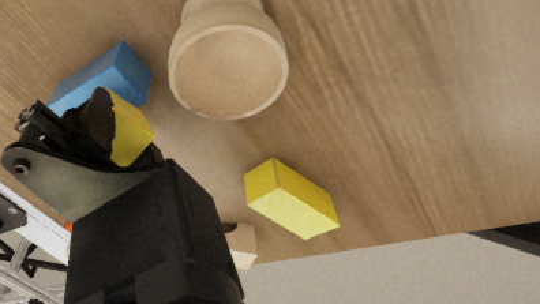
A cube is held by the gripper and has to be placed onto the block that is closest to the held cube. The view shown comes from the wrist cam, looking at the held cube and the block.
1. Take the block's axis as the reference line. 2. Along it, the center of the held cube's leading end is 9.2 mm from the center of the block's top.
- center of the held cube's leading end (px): (107, 117)
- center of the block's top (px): (91, 106)
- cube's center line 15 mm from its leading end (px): (111, 130)
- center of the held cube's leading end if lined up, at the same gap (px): (87, 116)
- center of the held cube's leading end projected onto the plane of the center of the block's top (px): (111, 107)
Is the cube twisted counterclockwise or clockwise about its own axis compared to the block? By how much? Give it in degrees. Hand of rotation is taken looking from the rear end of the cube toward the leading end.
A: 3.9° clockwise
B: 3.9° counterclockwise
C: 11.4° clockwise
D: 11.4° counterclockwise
D
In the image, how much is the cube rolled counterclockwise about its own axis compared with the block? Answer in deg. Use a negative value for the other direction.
11.4
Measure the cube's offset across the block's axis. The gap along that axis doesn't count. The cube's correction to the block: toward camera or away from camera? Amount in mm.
Away from camera, 4 mm.
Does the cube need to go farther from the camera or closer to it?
Farther from the camera, by 4 mm.
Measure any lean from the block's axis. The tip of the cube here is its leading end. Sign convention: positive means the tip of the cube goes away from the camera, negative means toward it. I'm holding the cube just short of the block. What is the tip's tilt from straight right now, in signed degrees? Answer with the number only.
21.2
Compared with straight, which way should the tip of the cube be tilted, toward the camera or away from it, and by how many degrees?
Toward the camera, 21.2°
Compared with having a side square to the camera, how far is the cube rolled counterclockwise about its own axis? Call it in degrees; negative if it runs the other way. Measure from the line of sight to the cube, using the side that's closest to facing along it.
35.6
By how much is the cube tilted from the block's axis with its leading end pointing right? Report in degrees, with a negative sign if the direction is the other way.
-16.5
